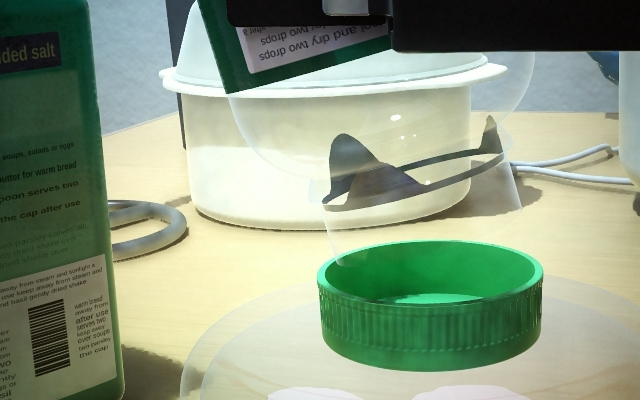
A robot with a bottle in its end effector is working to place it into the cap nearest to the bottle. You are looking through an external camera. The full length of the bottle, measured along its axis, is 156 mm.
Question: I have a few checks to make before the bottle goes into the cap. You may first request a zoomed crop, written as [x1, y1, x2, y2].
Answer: [280, 0, 640, 360]
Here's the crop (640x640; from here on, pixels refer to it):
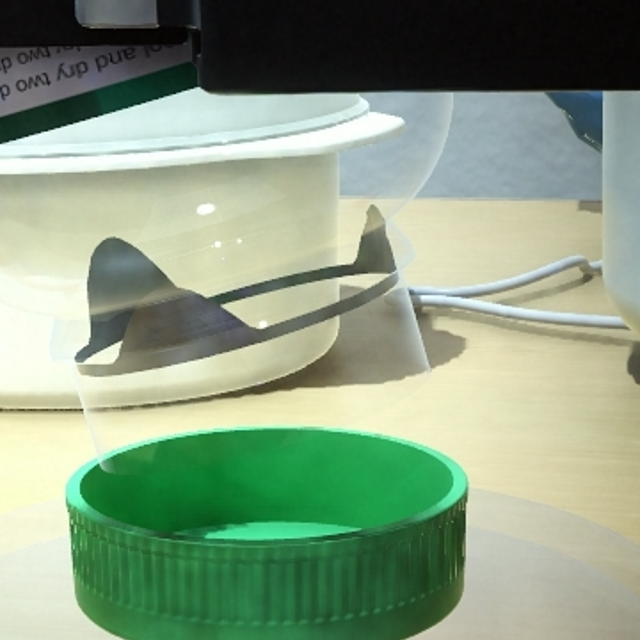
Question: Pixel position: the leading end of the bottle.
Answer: (263,417)
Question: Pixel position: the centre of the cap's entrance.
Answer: (264,482)
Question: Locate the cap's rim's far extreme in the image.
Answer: (263,434)
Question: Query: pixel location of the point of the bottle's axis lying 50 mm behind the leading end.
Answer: (168,90)
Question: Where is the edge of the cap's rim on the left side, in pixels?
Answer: (78,487)
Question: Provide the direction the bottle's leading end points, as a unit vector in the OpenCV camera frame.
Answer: [0.29, 0.95, 0.13]
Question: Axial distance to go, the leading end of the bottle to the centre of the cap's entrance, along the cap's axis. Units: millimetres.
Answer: 10.1 mm
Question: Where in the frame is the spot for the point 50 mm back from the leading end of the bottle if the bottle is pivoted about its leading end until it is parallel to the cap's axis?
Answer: (252,77)
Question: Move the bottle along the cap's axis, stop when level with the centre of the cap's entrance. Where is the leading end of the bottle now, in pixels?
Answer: (266,482)
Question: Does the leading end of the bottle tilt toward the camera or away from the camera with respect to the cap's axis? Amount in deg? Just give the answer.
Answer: Toward, 4 degrees
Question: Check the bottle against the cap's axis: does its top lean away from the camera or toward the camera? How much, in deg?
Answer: Away, 4 degrees
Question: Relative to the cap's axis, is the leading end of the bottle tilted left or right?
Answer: Right
